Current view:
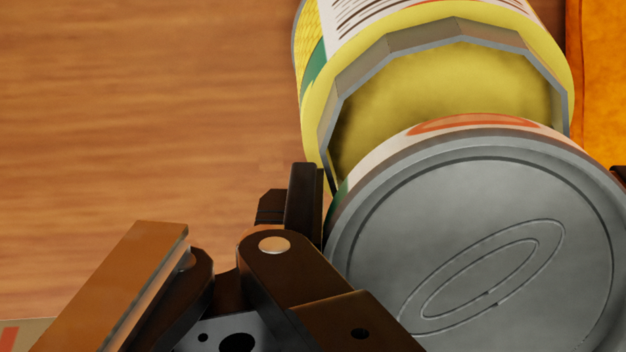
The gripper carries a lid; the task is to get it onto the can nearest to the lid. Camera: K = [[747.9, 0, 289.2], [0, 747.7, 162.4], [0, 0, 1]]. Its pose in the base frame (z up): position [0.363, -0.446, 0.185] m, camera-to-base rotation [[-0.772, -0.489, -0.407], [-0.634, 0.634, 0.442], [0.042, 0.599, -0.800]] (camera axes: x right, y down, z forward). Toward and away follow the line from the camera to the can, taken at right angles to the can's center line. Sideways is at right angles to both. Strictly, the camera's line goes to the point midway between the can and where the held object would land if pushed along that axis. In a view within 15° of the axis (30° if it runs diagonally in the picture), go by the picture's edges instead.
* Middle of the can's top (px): (445, 148)
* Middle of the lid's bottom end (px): (469, 256)
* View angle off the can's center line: 38 degrees
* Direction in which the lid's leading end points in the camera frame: [0.06, -0.35, 0.93]
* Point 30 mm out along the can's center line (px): (478, 241)
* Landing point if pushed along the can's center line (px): (448, 192)

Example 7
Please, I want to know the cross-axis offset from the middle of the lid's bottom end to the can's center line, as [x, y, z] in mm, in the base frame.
[9.6, -8.2, 0.0]

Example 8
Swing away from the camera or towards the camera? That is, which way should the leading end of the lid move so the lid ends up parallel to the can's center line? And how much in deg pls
17 degrees towards

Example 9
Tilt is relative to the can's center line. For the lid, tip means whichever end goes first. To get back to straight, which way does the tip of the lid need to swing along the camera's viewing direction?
Toward the camera

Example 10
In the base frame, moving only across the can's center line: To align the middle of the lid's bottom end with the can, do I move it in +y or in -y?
-y

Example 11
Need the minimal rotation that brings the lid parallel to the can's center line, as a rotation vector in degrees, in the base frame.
[-9, -15, 0]

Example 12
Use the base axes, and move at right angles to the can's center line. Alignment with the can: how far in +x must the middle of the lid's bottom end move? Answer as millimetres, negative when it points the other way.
9.6

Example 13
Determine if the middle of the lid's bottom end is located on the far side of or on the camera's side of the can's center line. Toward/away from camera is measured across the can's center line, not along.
Far side

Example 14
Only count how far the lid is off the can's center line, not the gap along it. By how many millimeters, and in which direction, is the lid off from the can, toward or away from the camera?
12.4 mm away from the camera
